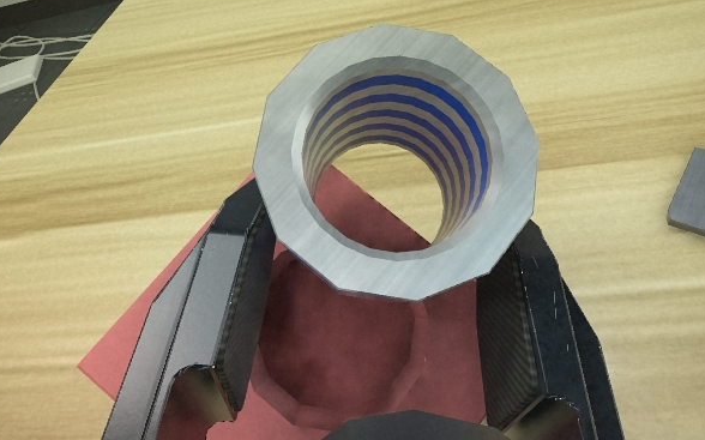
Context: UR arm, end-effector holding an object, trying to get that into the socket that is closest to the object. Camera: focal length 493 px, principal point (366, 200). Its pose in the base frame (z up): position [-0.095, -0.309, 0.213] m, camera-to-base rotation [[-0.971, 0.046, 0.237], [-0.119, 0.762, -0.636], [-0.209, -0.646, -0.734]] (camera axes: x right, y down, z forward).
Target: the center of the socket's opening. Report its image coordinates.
(335, 330)
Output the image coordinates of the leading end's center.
(378, 205)
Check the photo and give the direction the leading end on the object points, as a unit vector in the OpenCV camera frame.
[-0.05, 0.20, 0.98]
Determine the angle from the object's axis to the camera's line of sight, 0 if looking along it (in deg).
12
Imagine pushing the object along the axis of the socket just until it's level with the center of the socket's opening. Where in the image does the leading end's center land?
(375, 214)
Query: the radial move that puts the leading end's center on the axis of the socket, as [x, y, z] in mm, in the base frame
[10.1, 28.4, -11.8]
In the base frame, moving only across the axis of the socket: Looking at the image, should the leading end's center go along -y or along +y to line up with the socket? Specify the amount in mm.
28.4 mm +y
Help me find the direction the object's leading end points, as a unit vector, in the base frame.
[0.29, -0.46, -0.84]
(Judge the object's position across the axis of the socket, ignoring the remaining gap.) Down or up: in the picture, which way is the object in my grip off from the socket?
up
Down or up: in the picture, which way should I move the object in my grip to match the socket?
down
